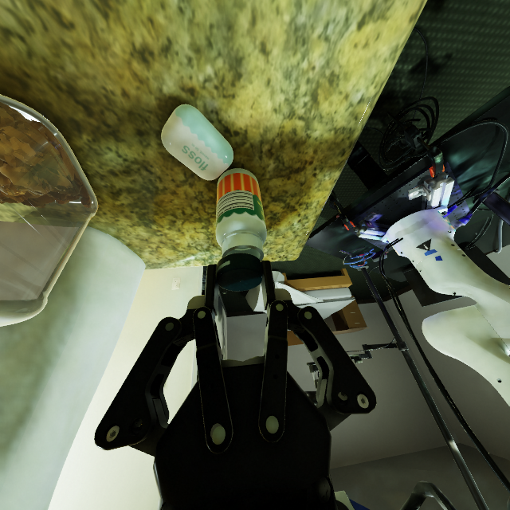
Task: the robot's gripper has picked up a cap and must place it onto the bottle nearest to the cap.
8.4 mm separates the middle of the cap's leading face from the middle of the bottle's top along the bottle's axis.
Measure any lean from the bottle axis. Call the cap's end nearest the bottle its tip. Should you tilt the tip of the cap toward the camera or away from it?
toward
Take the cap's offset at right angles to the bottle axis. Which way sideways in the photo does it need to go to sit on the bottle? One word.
right
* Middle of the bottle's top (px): (243, 257)
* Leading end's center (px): (239, 267)
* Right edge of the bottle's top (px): (264, 255)
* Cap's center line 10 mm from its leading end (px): (239, 276)
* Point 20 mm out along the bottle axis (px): (245, 277)
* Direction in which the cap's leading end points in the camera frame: [-0.09, -0.78, 0.62]
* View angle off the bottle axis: 58 deg
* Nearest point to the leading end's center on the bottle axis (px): (243, 265)
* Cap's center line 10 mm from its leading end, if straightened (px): (240, 277)
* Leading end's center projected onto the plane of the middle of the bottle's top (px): (238, 259)
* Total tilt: 6 deg
